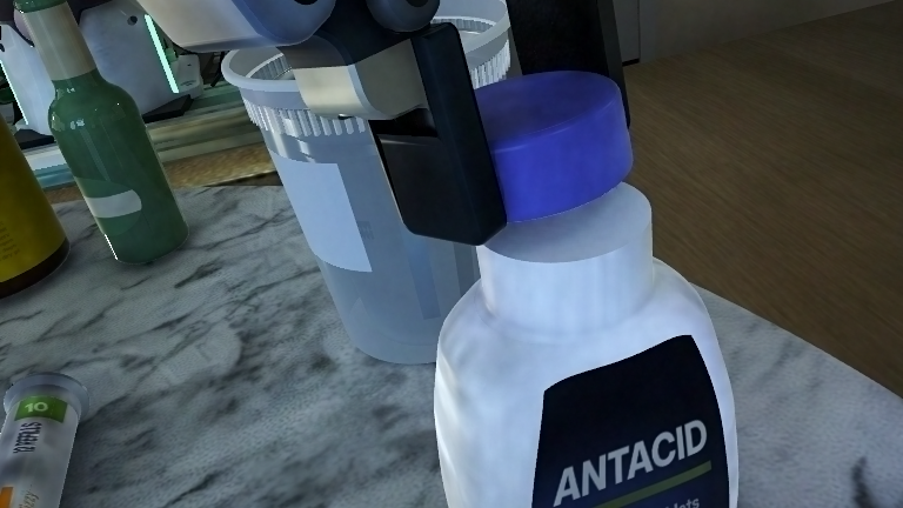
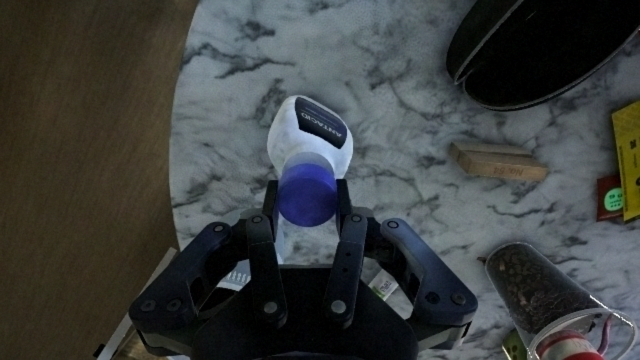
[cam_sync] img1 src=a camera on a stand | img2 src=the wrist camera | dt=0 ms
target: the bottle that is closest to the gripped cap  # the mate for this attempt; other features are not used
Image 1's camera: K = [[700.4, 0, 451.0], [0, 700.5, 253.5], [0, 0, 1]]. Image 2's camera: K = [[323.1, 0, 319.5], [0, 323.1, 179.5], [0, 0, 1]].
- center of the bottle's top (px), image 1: [559, 212]
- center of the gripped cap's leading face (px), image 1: [531, 175]
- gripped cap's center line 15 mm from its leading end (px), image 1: [516, 104]
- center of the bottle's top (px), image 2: [307, 176]
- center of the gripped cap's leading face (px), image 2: [307, 189]
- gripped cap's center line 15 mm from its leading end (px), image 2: [307, 203]
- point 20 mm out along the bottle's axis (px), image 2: [306, 190]
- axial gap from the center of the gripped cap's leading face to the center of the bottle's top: 7.1 mm
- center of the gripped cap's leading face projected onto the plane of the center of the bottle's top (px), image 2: [308, 184]
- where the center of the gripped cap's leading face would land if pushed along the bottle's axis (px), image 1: [534, 206]
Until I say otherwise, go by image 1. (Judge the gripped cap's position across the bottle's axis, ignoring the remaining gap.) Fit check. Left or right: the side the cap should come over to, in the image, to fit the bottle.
Right
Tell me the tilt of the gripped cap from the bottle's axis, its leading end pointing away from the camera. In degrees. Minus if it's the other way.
-3
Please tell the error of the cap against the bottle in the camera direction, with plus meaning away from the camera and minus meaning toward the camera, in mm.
+3.8 mm
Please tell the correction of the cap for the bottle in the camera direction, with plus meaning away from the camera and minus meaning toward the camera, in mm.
-3.8 mm
